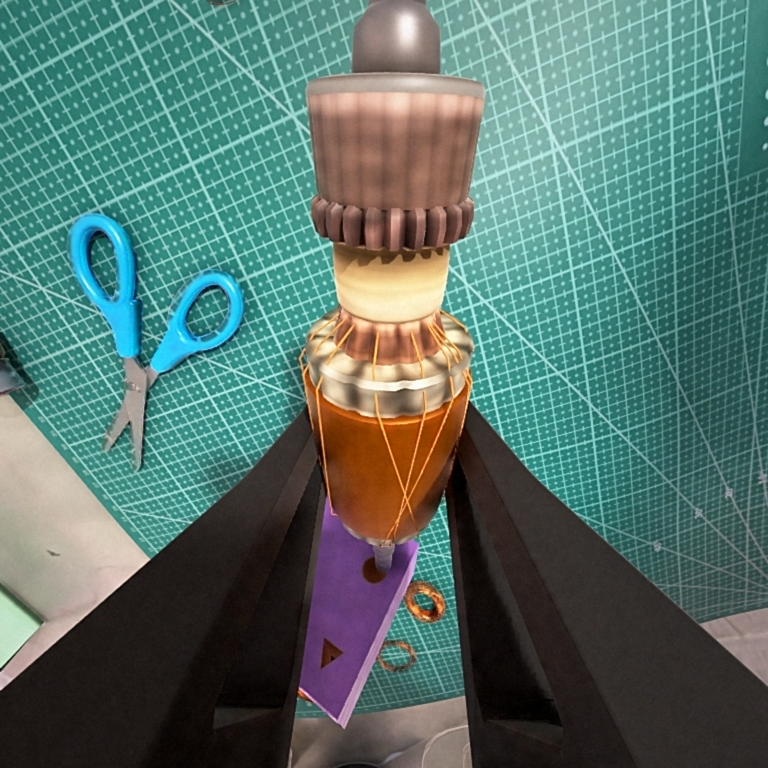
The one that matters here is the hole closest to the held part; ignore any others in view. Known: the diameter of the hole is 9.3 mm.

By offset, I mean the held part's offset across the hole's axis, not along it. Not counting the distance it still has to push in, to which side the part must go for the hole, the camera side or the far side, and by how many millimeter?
To the camera side, 2 mm.
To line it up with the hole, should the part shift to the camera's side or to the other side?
the camera's side
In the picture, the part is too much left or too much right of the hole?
Too much right
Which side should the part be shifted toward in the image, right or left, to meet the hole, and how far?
Left, 4 mm
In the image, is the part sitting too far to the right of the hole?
Yes
